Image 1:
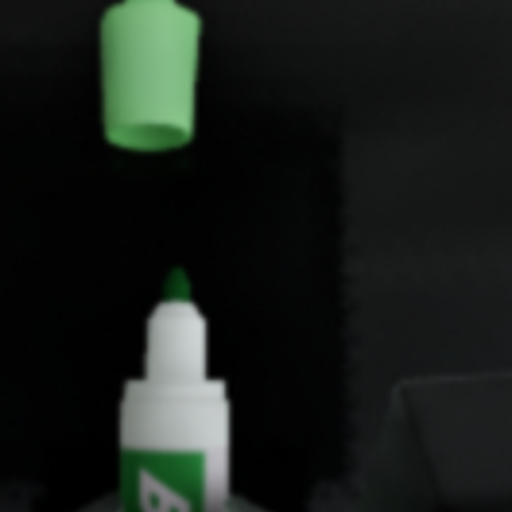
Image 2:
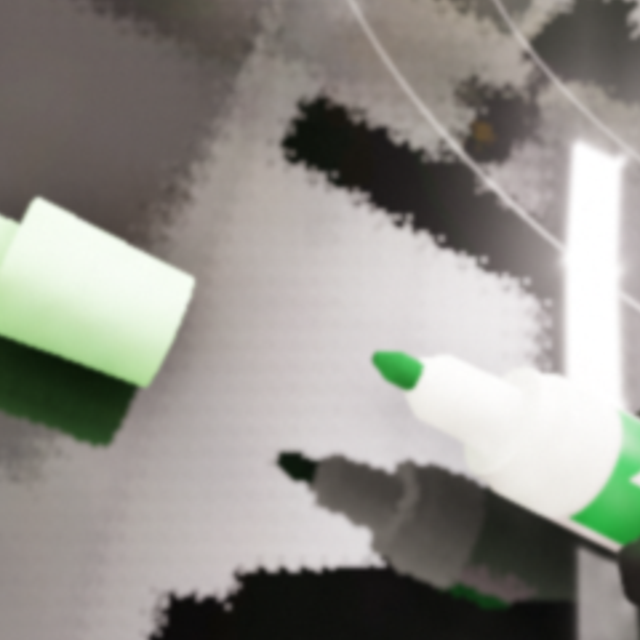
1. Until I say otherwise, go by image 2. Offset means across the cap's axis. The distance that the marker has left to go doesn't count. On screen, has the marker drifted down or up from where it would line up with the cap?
Up
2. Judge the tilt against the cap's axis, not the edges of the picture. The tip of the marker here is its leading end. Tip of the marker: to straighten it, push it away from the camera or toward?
Away
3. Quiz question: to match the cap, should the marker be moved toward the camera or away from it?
Away from it
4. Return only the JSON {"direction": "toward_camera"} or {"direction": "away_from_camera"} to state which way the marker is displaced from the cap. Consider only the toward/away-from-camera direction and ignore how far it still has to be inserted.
{"direction": "toward_camera"}
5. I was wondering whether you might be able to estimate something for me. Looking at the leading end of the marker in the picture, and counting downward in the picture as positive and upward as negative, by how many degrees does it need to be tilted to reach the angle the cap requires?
+3°
